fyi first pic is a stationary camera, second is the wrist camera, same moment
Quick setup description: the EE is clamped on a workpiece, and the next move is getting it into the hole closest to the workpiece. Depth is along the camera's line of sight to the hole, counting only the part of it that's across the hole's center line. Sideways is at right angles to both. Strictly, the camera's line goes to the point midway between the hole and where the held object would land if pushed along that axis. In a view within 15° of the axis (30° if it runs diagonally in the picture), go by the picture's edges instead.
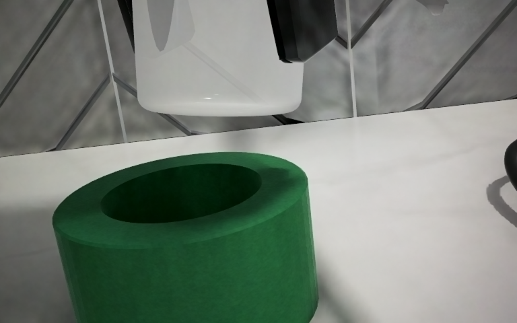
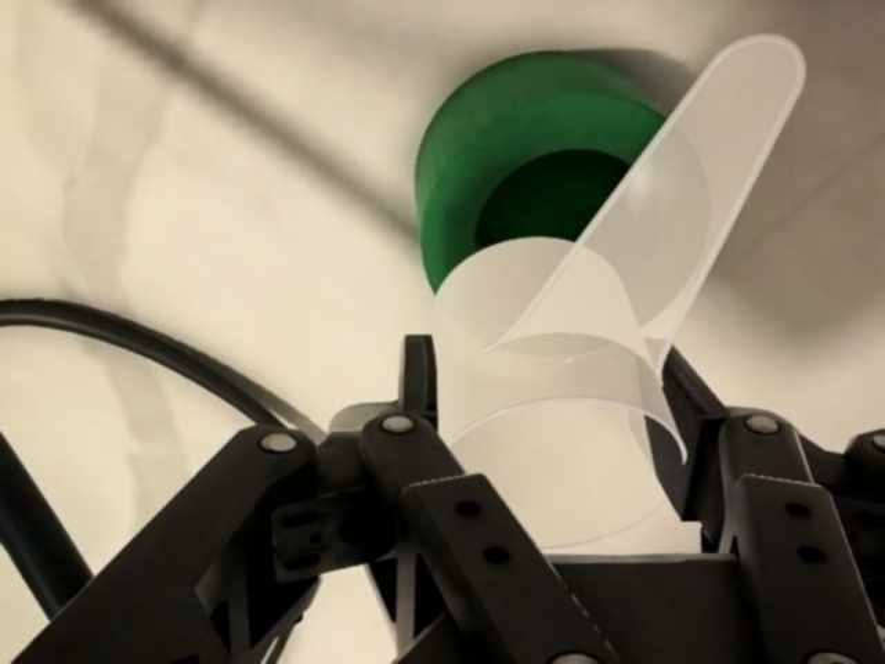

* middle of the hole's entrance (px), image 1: (182, 189)
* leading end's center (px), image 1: (220, 109)
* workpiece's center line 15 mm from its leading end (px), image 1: (220, 53)
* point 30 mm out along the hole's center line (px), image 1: (165, 88)
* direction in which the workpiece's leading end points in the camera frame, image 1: [-0.02, 0.98, 0.18]
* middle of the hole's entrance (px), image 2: (566, 239)
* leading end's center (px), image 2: (526, 308)
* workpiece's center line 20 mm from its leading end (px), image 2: (537, 372)
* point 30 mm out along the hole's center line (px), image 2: (595, 301)
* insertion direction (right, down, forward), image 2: [-0.08, -0.55, 0.83]
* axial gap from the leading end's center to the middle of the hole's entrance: 22.9 mm
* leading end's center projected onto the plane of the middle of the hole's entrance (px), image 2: (511, 260)
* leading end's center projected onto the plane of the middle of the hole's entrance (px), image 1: (230, 187)
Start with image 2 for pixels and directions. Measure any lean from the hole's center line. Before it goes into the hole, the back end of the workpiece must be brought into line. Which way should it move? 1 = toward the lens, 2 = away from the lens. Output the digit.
1
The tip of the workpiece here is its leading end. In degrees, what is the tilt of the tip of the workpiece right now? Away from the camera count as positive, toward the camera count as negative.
-9°
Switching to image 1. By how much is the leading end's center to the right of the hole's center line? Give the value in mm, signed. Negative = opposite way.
+13.9
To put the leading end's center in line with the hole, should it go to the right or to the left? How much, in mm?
left, 13.9 mm
